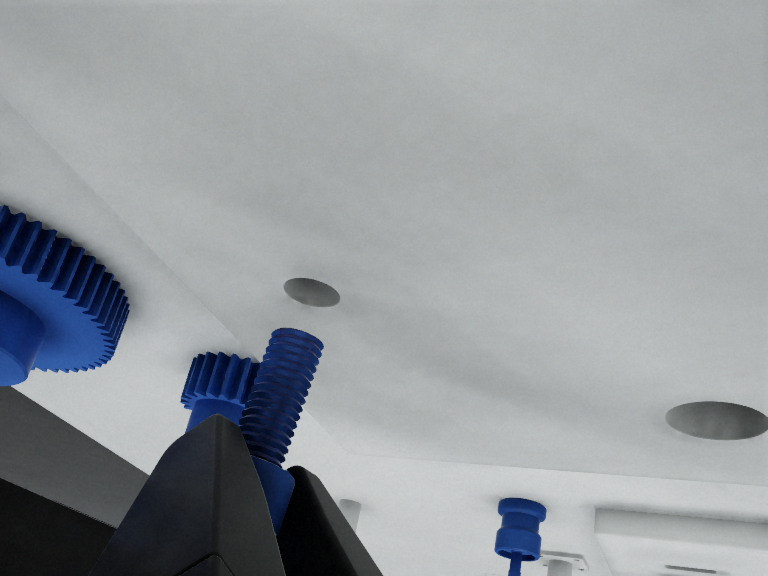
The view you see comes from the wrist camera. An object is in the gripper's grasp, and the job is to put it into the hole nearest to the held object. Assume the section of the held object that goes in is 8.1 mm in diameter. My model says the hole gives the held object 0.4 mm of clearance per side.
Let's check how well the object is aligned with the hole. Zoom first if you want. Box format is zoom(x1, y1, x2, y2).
zoom(110, 220, 450, 560)
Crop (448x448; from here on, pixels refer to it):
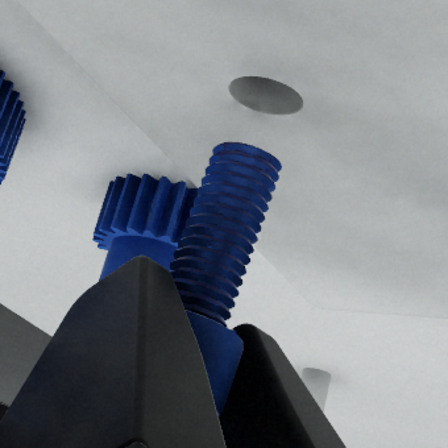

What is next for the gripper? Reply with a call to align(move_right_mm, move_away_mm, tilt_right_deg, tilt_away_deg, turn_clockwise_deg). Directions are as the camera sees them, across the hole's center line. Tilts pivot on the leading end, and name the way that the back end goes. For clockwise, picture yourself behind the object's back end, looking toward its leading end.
align(0.1, 2.9, 4, -2, 0)
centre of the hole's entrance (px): (265, 96)
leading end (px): (248, 158)
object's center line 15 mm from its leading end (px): (204, 279)
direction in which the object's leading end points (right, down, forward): [0.27, -0.85, 0.45]
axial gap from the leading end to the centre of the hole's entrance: 10 mm
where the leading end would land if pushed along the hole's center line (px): (267, 85)
